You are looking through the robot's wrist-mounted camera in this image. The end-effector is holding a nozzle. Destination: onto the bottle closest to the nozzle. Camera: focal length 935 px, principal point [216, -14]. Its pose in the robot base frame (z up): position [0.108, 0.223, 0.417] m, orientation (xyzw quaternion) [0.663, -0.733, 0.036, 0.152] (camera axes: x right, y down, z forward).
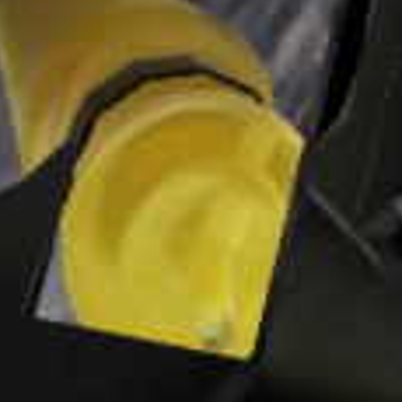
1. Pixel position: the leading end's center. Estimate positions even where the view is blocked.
[195, 219]
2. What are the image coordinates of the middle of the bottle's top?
[183, 180]
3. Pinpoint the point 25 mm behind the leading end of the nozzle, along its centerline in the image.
[205, 265]
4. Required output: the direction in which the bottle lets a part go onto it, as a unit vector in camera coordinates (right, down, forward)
[-0.27, -0.15, 0.95]
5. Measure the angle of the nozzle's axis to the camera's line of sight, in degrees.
20
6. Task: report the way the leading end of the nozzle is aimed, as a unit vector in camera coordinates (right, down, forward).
[-0.09, -0.09, 0.99]
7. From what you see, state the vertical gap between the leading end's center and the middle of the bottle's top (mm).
8.9
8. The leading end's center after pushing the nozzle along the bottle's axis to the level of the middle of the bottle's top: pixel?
[185, 204]
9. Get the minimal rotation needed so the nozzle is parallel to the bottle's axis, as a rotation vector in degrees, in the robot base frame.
[10, -5, 0]
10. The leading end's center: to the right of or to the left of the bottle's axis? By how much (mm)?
0.5 mm right
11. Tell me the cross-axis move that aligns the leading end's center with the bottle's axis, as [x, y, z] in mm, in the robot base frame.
[5.5, 0.1, 0.0]
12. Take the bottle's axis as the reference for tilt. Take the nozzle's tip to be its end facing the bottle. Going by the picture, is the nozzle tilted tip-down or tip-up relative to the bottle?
tip-down
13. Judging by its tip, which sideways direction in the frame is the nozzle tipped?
Right
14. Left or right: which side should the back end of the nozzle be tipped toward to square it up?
Right
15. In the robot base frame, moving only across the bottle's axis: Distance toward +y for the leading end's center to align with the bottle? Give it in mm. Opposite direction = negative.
+0.1
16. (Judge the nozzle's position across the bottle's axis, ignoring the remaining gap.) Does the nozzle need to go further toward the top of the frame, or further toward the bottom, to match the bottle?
Further toward the top
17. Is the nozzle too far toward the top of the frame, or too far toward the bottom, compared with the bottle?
Too far toward the bottom
